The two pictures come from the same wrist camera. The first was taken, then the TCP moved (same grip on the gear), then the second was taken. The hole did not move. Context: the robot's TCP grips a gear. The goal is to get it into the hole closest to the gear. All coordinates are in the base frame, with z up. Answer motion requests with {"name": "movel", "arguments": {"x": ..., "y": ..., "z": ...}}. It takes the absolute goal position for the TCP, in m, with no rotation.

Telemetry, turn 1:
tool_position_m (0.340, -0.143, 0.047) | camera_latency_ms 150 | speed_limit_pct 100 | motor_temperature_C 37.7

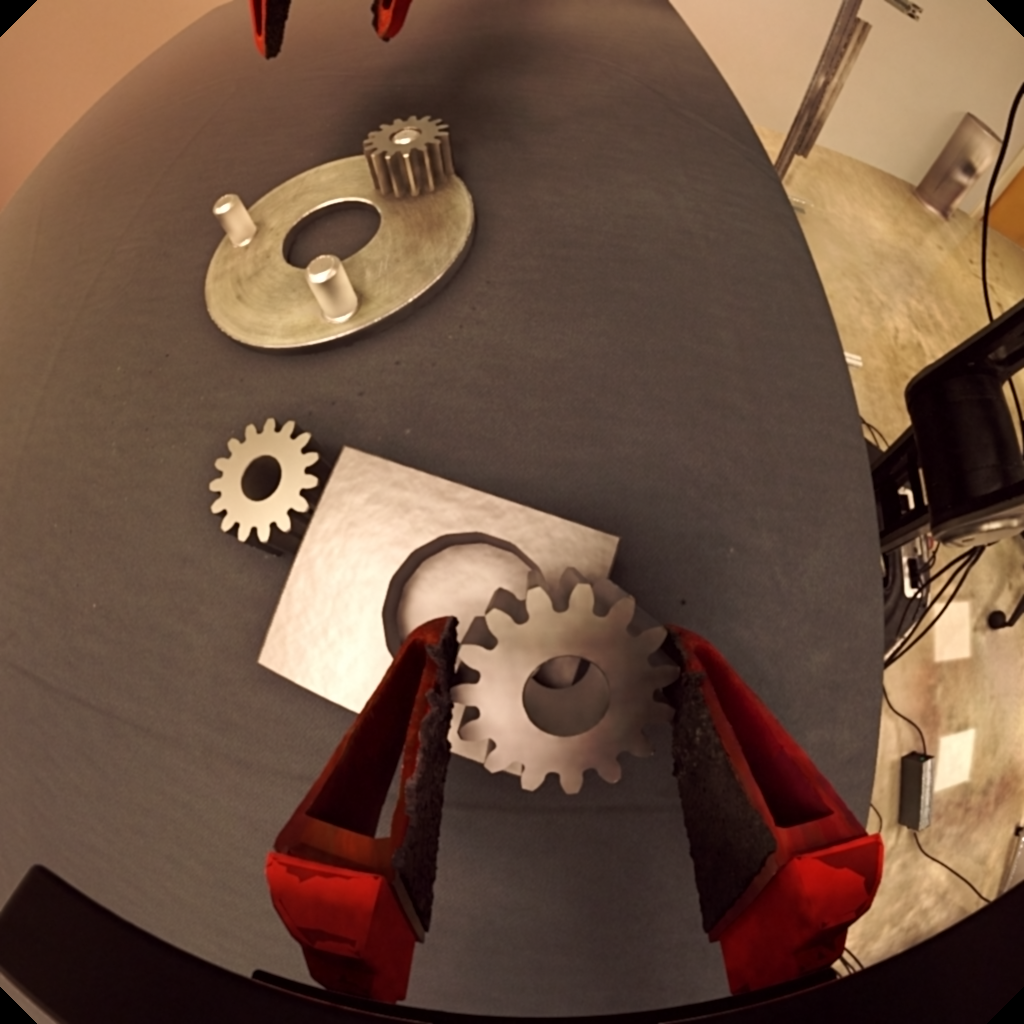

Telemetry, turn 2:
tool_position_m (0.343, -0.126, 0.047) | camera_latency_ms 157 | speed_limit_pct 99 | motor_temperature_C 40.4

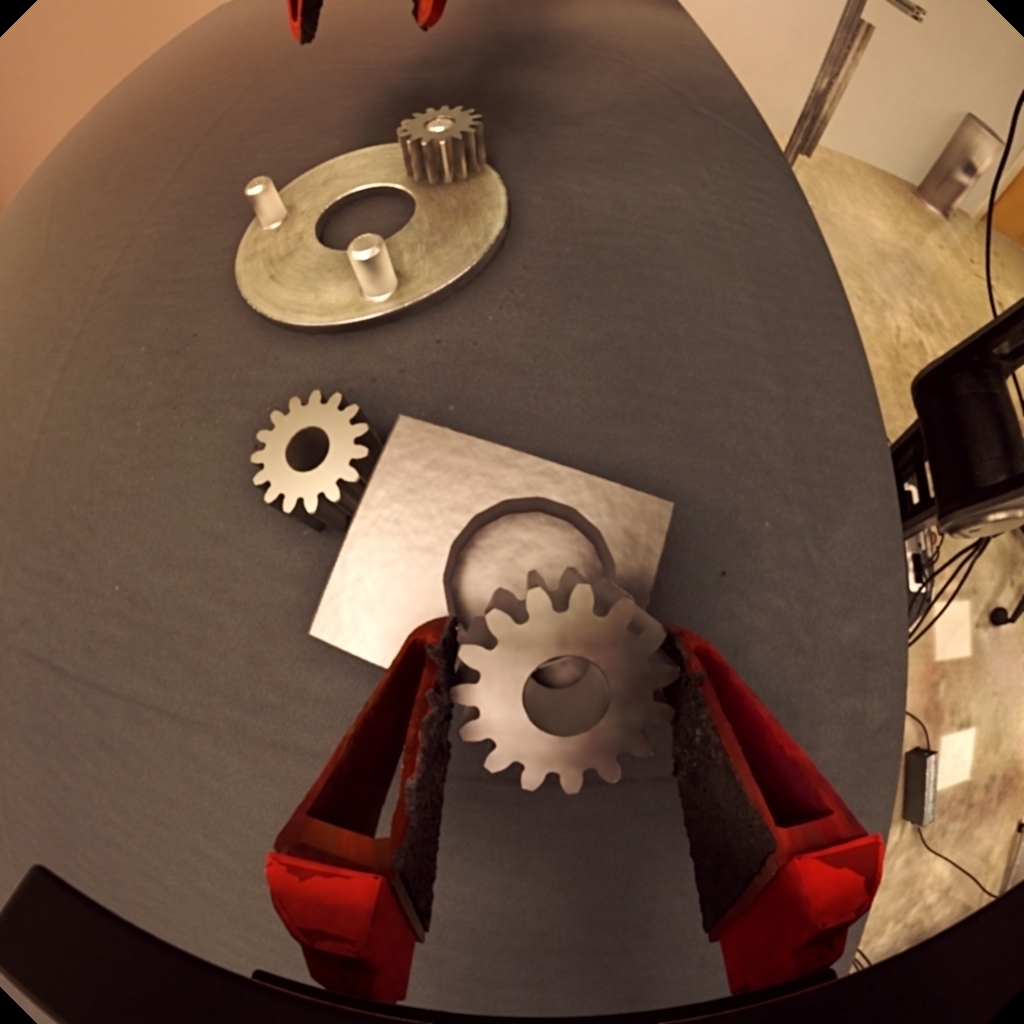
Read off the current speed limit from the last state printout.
99%

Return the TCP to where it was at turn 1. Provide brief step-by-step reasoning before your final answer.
Now at (0.343, -0.126, 0.047)
Move by (-0.003, -0.017, 0.000)
x: 0.343 - 0.003 = 0.340
y: -0.126 - 0.017 = -0.143
z: 0.047 + 0.000 = 0.047
Answer: {"name": "movel", "arguments": {"x": 0.340, "y": -0.143, "z": 0.047}}
